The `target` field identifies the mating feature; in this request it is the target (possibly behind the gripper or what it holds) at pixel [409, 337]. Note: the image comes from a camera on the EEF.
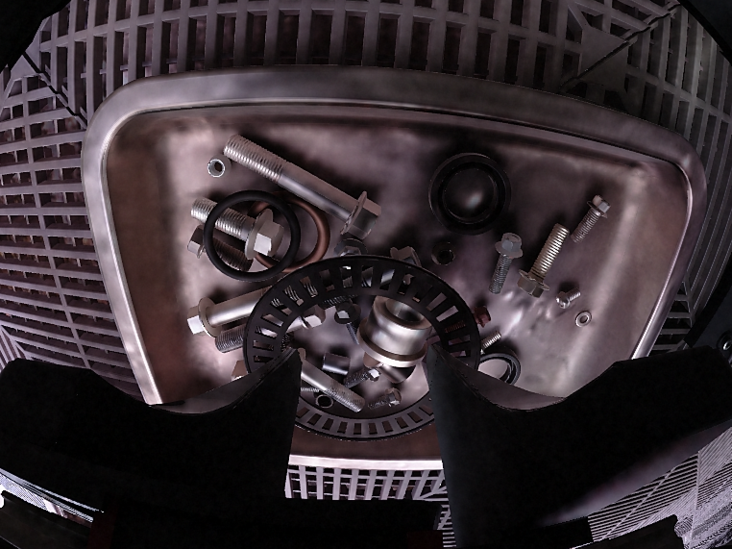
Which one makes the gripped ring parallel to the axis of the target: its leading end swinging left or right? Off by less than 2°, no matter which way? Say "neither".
neither
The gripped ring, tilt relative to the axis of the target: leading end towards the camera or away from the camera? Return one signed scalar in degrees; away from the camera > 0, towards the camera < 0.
+1
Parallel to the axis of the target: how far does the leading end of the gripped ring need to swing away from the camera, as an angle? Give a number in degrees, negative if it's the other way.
-1
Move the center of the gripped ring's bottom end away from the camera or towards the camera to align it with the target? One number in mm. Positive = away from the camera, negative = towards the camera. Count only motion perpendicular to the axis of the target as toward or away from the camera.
-8.1
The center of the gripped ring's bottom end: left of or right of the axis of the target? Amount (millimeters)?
19.5 mm left
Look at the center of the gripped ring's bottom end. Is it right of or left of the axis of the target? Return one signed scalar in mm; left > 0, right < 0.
+19.5
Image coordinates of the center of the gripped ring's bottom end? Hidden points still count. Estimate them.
[361, 363]
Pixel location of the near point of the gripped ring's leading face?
[349, 254]
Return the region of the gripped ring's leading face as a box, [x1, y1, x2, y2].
[244, 254, 479, 437]
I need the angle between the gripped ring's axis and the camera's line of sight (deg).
40
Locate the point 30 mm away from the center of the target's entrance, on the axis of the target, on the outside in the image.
[417, 392]
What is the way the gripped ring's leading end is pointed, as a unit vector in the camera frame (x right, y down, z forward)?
[0.01, -0.45, 0.89]
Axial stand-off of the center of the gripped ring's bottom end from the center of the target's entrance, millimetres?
4.2 mm
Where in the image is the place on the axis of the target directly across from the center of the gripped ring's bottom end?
[410, 344]
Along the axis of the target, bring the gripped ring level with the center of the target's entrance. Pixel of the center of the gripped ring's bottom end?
[361, 356]
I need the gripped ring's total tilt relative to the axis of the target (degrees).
1
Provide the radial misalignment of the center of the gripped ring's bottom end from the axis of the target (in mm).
21.1
